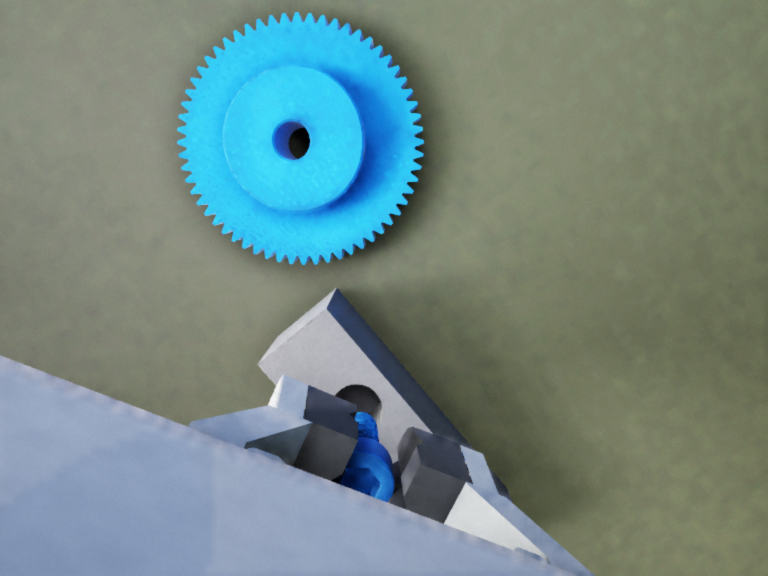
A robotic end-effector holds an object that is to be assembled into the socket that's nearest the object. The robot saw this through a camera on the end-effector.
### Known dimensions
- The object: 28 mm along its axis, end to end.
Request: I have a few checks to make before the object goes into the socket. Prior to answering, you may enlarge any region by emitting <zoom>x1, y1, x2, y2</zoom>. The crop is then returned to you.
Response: <zoom>280, 330, 460, 510</zoom>
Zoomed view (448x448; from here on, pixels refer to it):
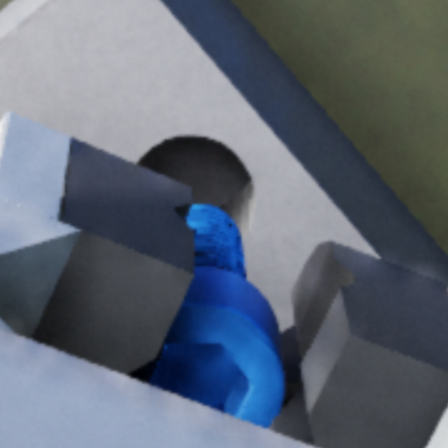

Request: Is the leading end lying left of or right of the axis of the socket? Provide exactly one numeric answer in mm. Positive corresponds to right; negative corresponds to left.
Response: 1.1

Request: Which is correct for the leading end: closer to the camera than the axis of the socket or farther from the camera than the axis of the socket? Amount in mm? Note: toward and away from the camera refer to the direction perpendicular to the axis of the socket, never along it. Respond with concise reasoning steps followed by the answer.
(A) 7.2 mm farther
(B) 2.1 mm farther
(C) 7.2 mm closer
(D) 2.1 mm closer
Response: Leading end at (196, 245), socket at (190, 201)
Gap along the axis ≈ 17.4 mm
Pushed straight in, it lands at (205, 182)
Its miss has a component of 21.1 px closer to the camera
Scale that way ≈ 10.13 px/mm
Offset = 21.1 / 10.13 = 2.1 mm
=> D

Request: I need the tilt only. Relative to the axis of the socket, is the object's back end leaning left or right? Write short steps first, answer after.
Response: Leading end at (196, 245)
20 mm back along its center line: (198, 342)
If it were straight, that would be at (183, 338)
The difference has a component of 15.2 px right
At about 13.45 px/mm, that's 15.2 / 13.45 = 1.1 mm
Its back end leans asin(1.1 / 20) = 3° that way, so its leading end points left
=> right
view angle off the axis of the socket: 19 degrees
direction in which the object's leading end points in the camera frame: [-0.04, -0.17, 0.98]
